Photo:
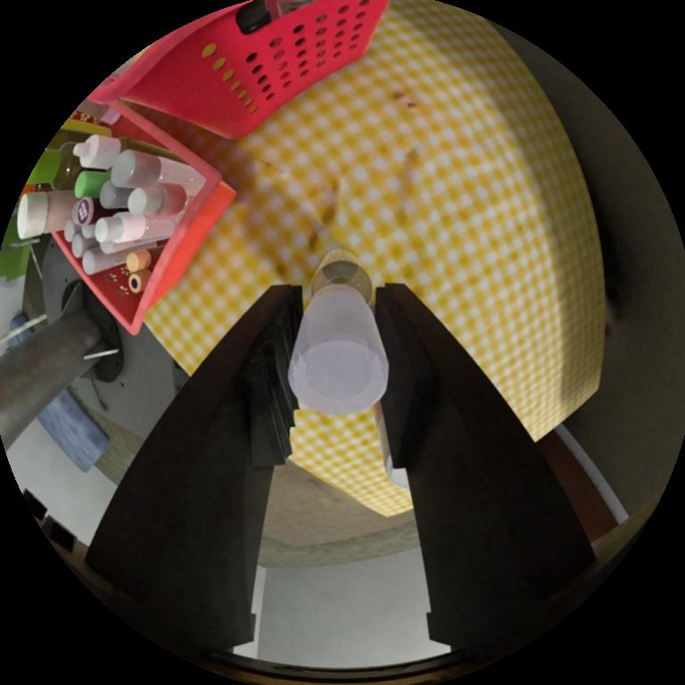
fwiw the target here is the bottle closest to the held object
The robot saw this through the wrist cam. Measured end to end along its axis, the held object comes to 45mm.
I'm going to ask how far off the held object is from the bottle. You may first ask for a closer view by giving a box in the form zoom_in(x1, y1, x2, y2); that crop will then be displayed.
zoom_in(240, 220, 420, 400)
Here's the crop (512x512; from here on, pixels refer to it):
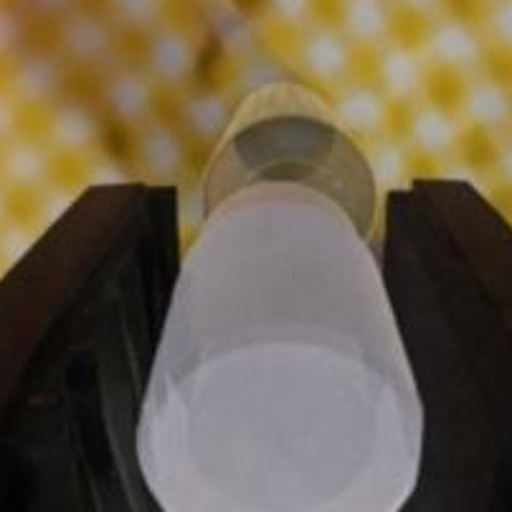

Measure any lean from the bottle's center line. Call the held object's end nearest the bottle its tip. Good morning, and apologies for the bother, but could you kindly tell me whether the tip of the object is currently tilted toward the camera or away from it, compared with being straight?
Toward

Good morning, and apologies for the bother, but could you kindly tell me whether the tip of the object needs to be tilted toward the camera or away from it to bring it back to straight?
Away

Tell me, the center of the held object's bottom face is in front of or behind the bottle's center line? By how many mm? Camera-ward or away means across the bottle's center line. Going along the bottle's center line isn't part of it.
2 mm behind

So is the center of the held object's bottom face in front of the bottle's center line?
no

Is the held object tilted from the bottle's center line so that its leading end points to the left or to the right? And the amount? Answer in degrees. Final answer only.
0.0°

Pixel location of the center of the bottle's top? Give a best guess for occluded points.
(290, 216)

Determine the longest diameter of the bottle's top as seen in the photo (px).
114

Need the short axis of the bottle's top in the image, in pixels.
108

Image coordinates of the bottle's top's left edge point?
(233, 219)

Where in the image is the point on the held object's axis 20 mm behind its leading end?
(279, 326)

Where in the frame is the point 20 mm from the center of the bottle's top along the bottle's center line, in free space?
(294, 255)

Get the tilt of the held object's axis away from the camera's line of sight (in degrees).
21.1

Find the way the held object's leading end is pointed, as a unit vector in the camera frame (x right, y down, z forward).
[-0.02, -0.47, 0.88]

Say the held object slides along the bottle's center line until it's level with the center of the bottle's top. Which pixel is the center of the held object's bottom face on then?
(278, 231)
